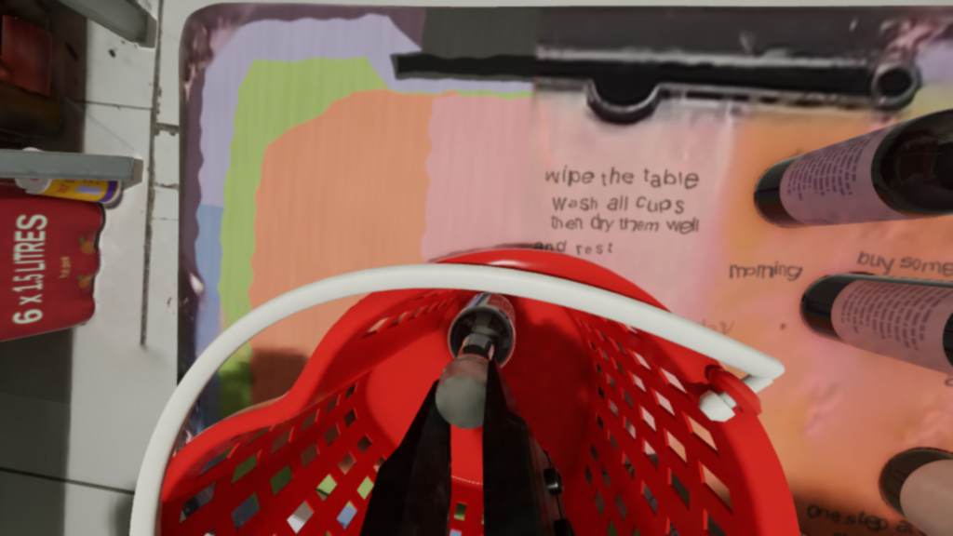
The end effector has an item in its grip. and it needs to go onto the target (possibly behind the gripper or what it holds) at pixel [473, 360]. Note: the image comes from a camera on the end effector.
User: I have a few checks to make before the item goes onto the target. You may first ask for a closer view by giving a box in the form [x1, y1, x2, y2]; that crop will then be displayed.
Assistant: [410, 330, 510, 430]
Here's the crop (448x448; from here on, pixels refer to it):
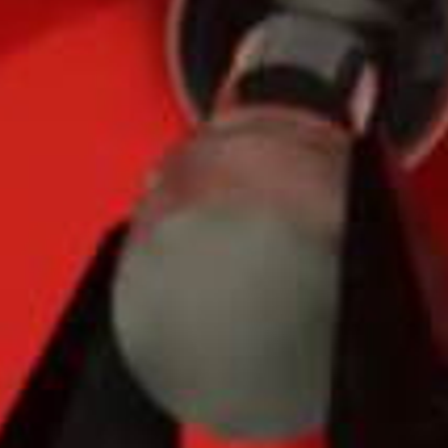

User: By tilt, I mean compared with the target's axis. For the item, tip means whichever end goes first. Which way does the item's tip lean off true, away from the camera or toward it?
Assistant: Toward

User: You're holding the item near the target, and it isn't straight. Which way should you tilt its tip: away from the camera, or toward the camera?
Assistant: away

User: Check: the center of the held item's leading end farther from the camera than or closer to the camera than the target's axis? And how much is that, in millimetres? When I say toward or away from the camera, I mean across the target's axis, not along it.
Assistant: farther, 2.2 mm

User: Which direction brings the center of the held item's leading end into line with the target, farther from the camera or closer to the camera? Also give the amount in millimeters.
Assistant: closer, 2.2 mm

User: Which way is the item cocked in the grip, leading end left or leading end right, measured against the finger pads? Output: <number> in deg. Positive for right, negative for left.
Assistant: 1
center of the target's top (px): [283, 136]
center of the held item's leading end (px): [277, 216]
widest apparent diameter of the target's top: 153 px
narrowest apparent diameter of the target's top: 142 px
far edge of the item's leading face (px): [243, 318]
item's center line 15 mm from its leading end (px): [240, 324]
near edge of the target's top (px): [306, 66]
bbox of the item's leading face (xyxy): [159, 101, 399, 327]
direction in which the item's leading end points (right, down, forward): [0.17, -0.17, 0.97]
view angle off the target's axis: 24°
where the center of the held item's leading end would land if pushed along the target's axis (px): [293, 164]
